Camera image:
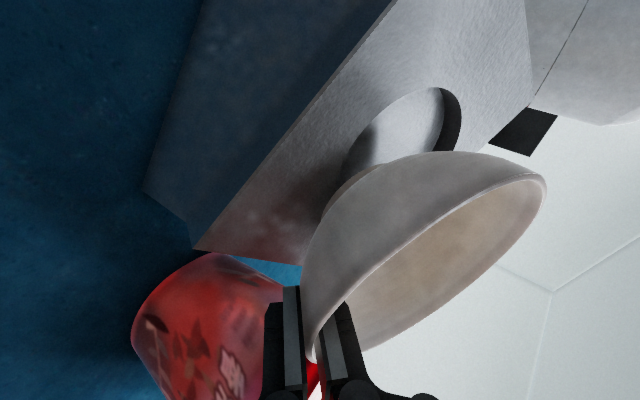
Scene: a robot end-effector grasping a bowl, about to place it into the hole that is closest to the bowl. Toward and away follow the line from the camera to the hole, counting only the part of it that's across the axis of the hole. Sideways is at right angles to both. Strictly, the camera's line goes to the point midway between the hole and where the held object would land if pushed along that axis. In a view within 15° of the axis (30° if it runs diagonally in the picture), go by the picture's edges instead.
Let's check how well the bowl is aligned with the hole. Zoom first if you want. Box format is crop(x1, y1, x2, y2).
crop(230, 0, 550, 320)
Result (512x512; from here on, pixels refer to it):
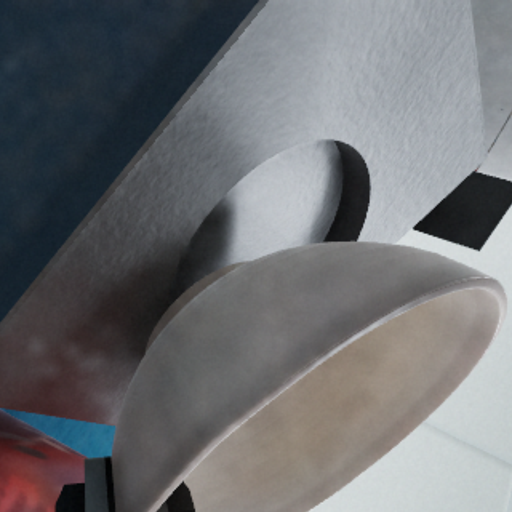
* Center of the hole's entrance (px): (273, 261)
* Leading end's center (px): (215, 328)
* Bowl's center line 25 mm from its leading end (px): (260, 382)
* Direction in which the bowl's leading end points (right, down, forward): [-0.45, -0.66, 0.61]
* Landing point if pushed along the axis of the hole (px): (210, 322)
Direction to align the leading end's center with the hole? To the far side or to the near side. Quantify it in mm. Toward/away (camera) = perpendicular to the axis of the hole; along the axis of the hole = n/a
1.9 mm to the near side
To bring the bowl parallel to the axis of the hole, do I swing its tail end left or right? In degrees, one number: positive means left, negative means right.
0
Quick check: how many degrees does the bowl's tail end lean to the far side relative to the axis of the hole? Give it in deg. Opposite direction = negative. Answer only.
1
